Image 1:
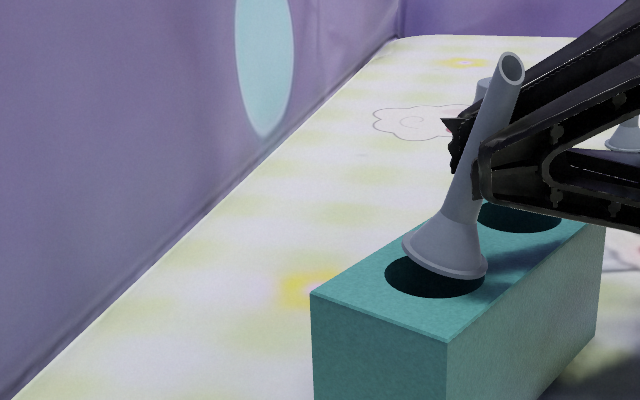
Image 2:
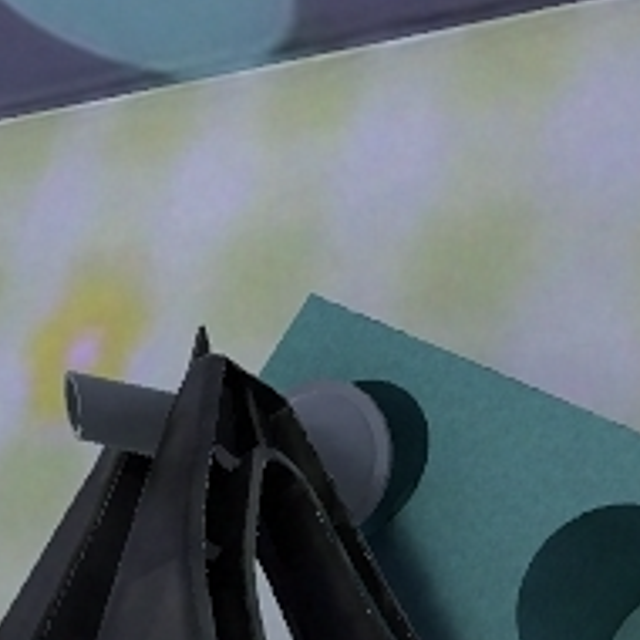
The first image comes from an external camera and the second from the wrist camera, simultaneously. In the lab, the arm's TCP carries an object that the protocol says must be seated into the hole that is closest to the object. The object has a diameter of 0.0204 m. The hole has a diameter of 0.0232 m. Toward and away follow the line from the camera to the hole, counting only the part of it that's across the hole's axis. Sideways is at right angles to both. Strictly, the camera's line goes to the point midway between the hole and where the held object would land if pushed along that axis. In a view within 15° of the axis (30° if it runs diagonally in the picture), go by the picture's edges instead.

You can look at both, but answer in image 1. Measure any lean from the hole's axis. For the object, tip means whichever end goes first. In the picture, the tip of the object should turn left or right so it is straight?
right
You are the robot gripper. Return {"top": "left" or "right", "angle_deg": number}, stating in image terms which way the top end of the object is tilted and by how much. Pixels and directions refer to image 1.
{"top": "right", "angle_deg": 17}
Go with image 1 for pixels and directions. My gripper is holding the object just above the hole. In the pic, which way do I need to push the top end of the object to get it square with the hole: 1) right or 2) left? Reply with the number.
2
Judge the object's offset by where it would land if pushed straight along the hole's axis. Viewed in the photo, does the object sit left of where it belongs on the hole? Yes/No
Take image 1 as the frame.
No
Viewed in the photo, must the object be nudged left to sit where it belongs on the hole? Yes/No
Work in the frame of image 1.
Yes
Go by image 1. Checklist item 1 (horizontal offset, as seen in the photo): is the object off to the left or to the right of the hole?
Right
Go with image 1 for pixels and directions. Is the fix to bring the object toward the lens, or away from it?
Away from the lens, 0.8 mm.
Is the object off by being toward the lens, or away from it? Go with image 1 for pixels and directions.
Toward the lens, 0.8 mm.
